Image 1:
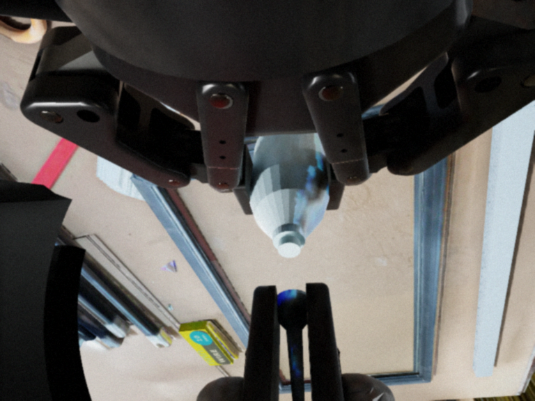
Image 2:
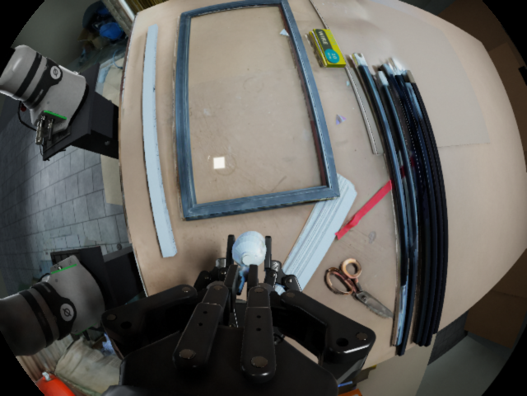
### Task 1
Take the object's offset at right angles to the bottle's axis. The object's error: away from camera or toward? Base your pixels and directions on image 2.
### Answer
Away from the camera.
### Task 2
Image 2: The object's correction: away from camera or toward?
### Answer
Toward the camera.
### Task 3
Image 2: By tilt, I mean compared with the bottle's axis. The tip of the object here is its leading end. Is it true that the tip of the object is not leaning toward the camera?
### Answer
No
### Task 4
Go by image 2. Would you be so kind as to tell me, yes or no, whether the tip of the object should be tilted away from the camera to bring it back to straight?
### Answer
Yes
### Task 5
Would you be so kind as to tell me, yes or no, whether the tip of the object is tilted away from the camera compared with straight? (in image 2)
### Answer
No
